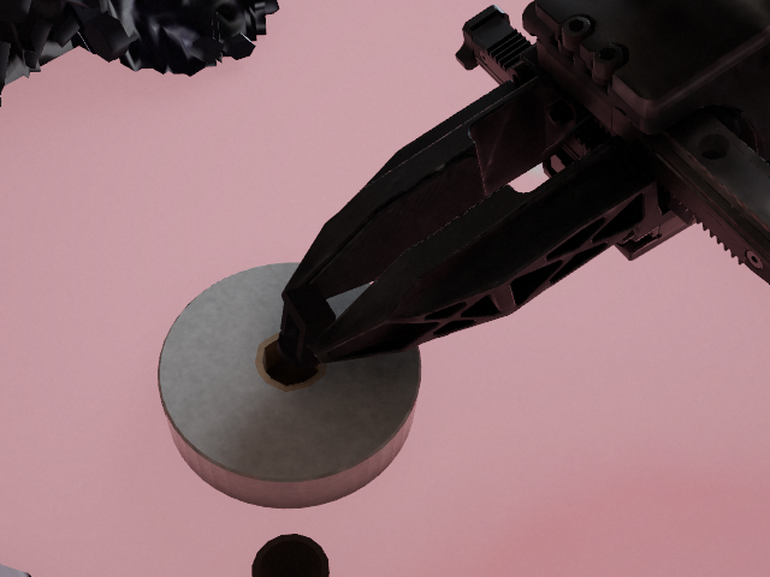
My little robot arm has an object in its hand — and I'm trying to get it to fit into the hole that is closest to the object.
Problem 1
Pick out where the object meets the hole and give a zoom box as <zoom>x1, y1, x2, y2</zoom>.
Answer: <zoom>210, 280, 360, 430</zoom>
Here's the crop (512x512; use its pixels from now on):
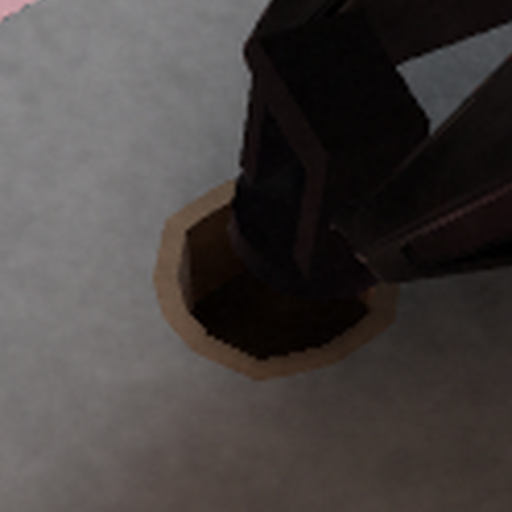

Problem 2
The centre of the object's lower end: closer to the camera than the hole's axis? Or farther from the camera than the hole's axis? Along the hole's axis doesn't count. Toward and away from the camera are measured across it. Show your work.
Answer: Lower end at (316, 233), hole at (278, 270)
Gap along the axis ≈ 9.0 mm
Pushed straight in, it lands at (318, 308)
Its miss has a component of 39.1 px closer to the camera
Scale that way ≈ 12.13 px/mm
Offset = 39.1 / 12.13 = 3.2 mm
Answer: closer

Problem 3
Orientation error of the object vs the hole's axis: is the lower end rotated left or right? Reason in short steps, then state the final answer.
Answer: Lower end at (316, 233)
10 mm back along its center line: (333, 140)
If it were straight, that would be at (314, 143)
The difference has a component of 18.3 px right
At about 15.99 px/mm, that's 18.3 / 15.99 = 1.1 mm
Its rear end leans asin(1.1 / 10) = 6° that way, so its lower end points left
Answer: left

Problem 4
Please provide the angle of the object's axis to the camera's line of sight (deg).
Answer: 37°

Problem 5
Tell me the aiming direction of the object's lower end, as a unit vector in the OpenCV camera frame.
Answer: [-0.18, 0.65, 0.74]
